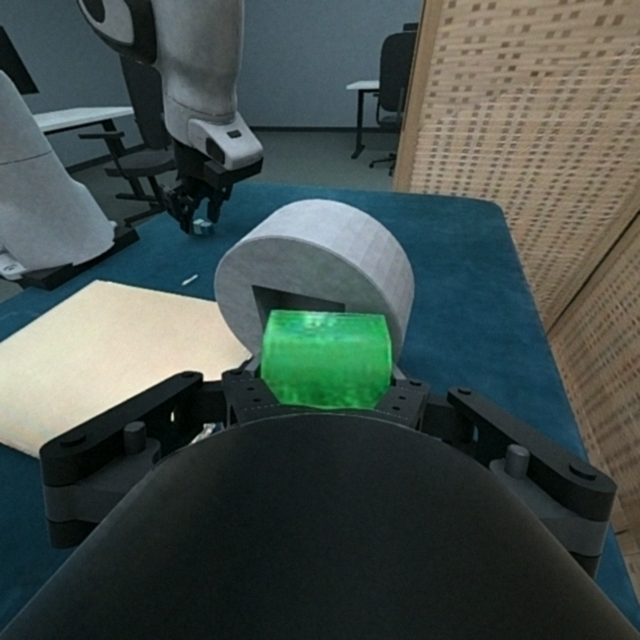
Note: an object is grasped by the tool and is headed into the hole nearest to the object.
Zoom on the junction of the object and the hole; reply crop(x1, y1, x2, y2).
crop(190, 240, 470, 520)
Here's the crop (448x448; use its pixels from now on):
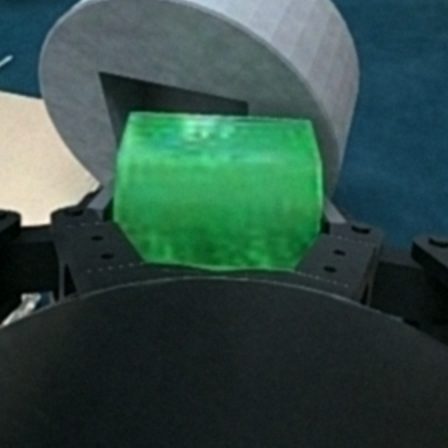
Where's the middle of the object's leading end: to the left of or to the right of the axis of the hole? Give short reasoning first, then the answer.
Leading end at x=216, y=179, hole at x=176, y=142
Gap along the axis ≈ 15.6 mm
Pushed straight in, it lands at x=229, y=151
Its miss has a component of 51.0 px to the right
Scale that way ≈ 2.4 px/mm
Offset = 51.0 / 2.4 = 21.2 mm
So: right
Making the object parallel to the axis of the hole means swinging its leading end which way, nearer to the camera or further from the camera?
nearer
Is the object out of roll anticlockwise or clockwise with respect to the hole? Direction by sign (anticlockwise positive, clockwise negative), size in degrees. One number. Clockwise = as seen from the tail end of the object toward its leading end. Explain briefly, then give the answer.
Across its leading end, its midline runs from x=135, y=175 to x=297, y=183
Matched to the hole, that would run from x=135, y=178 to x=298, y=179
So it's rolled about 3° clockwise
So: -3
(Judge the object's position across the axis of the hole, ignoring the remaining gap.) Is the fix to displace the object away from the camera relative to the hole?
Yes
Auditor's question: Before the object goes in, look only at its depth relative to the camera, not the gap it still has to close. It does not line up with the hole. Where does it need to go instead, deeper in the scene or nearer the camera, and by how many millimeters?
Deeper in the scene, 11.5 mm
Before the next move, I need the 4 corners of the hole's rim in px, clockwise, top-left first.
x=97, y=70, x=248, y=102, x=246, y=206, x=123, y=172
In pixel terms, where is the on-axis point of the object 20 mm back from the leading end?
x=215, y=218
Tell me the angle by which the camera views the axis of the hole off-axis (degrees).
51°
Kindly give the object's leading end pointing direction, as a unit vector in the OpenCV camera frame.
[0.03, -0.59, 0.81]
